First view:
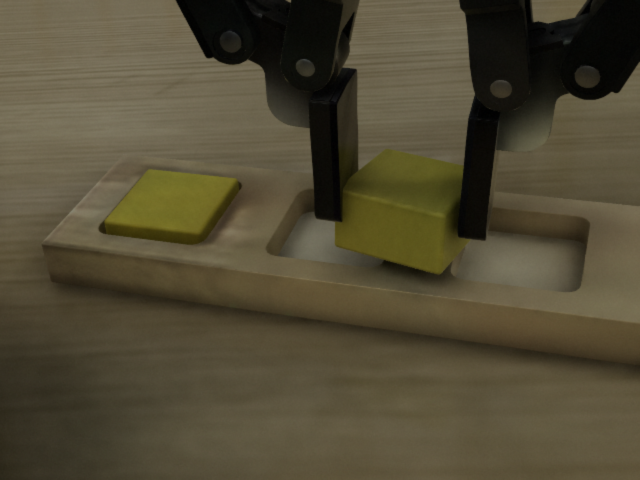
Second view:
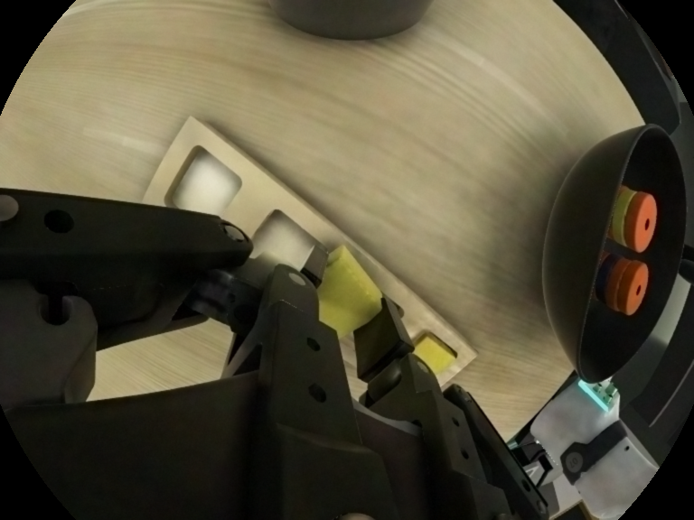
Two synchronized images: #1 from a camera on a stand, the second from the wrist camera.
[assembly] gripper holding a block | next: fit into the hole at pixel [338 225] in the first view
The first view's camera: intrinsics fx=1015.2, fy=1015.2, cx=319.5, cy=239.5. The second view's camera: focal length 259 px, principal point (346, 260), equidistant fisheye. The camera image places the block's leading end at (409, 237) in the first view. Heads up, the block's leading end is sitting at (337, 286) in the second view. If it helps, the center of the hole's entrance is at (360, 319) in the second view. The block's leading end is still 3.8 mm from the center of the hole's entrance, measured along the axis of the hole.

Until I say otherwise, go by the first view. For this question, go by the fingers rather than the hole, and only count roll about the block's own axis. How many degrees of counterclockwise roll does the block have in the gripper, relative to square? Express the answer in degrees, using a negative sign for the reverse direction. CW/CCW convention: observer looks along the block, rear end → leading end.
-14
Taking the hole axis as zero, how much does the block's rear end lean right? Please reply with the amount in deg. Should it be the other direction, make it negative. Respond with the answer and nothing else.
4
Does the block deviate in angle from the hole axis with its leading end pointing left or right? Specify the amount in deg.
4 deg left
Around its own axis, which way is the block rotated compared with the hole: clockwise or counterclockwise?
clockwise
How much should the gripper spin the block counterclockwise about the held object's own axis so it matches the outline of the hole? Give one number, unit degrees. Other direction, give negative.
12
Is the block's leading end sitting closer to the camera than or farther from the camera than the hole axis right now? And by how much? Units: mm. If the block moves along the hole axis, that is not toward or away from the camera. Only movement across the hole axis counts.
13 mm closer
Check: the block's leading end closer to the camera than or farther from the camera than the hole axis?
closer
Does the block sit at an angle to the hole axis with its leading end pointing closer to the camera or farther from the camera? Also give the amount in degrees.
5 deg closer
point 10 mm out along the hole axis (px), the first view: (336, 194)
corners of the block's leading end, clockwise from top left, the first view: (332, 247), (382, 202), (483, 227), (440, 277)
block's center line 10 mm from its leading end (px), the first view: (411, 204)
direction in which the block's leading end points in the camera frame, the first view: [-0.01, 0.88, 0.48]
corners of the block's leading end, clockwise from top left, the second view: (292, 279), (343, 243), (382, 293), (332, 323)
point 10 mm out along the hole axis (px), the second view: (362, 329)
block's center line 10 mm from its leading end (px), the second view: (335, 297)
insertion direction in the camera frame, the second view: [-0.04, -0.31, 0.95]
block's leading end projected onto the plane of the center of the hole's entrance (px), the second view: (337, 283)
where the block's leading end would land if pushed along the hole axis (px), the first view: (409, 249)
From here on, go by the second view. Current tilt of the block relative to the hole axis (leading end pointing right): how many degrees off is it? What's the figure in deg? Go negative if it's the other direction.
6
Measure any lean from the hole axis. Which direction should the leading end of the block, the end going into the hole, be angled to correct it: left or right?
left
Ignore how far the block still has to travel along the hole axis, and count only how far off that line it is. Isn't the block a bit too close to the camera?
Yes
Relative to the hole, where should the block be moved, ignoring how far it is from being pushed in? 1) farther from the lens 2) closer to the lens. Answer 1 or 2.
1
